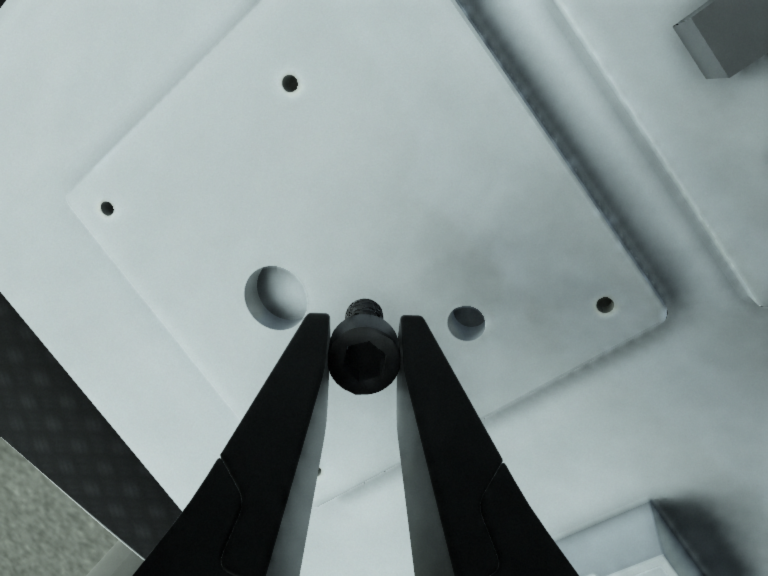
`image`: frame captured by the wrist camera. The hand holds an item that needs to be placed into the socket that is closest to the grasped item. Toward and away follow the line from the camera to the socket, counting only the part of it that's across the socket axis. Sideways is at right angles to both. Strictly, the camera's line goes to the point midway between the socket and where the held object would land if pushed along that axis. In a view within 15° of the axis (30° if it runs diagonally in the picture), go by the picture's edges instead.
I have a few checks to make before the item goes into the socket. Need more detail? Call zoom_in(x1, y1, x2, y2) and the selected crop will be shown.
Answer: zoom_in(260, 150, 570, 460)
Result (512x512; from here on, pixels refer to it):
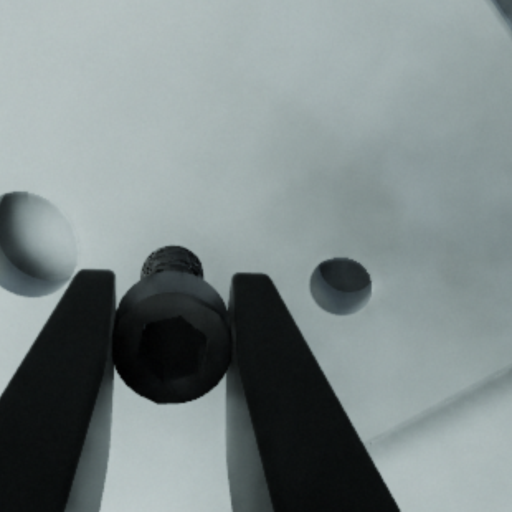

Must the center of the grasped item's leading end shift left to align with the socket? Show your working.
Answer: Leading end at (172, 274), socket at (341, 286)
Gap along the axis ≈ 17.1 mm
Pushed straight in, it lands at (203, 234)
Its miss has a component of 146.3 px left
Scale that way ≈ 6.82 px/mm
Offset = 146.3 / 6.82 = 21.5 mm
=> No

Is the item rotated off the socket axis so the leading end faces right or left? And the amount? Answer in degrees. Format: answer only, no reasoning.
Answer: Left, 12°

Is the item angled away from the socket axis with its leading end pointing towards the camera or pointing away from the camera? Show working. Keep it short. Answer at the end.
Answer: If it were straight, the item would be seen about 26° from end-on
It's seen about 16° from end-on
Its rear end leans 26 - 16 = 10° towards the camera, so its leading end points away from the camera
=> Away

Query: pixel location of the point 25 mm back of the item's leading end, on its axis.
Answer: (172, 339)

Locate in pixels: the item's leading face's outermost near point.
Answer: (185, 246)

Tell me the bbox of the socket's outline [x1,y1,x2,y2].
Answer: [310, 257, 371, 315]

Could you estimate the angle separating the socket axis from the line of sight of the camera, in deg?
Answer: 22°

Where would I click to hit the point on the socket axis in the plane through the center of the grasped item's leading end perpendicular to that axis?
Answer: (326, 333)

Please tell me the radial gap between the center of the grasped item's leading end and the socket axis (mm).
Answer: 21.6 mm
